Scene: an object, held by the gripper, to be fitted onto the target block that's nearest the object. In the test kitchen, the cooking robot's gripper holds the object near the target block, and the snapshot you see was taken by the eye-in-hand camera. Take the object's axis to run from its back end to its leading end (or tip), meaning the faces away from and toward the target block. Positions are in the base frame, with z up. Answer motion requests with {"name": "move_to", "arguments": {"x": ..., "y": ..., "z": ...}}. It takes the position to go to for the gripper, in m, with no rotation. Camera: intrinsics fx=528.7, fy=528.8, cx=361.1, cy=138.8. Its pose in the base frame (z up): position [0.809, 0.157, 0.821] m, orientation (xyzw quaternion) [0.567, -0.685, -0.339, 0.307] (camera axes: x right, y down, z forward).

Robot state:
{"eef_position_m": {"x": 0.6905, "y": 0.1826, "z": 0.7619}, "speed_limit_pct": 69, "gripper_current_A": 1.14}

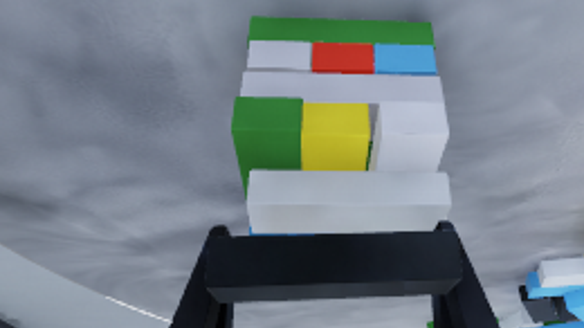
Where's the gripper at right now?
{"x": 0.6905, "y": 0.1826, "z": 0.7619}

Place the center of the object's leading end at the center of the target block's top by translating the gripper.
{"name": "move_to", "arguments": {"x": 0.6906, "y": 0.1823, "z": 0.7382}}
